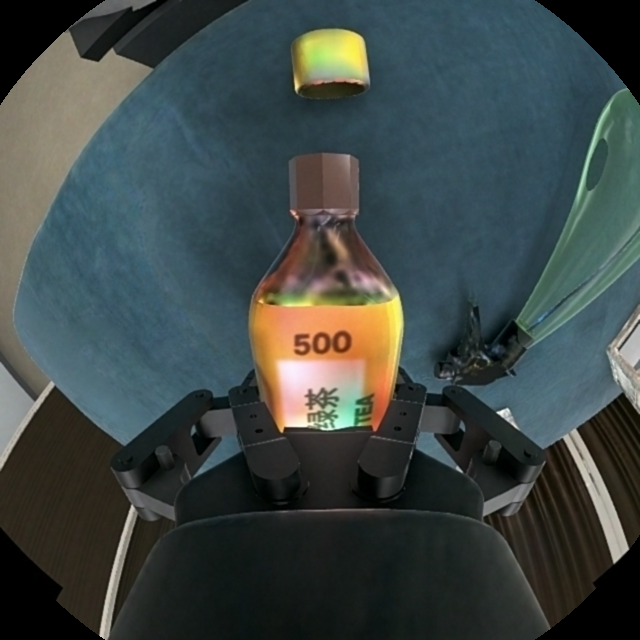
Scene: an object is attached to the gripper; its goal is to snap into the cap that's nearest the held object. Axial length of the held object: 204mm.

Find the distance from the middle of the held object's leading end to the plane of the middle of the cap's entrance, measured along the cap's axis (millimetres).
34
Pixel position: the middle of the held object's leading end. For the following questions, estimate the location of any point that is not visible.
(323, 159)
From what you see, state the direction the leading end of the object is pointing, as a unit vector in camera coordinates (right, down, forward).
[-0.02, -0.91, -0.41]
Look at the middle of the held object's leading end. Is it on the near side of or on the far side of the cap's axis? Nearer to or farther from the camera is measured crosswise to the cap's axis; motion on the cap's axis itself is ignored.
Near side
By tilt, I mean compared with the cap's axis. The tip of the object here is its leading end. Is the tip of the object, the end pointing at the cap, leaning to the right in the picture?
Yes
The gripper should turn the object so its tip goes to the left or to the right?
So the tip goes to the left.
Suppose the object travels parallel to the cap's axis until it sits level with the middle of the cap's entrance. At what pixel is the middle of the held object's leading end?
(315, 82)
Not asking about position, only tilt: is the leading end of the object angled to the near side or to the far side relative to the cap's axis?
Far side
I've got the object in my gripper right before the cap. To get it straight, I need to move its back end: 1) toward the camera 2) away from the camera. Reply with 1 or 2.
2
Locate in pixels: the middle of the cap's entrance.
(333, 90)
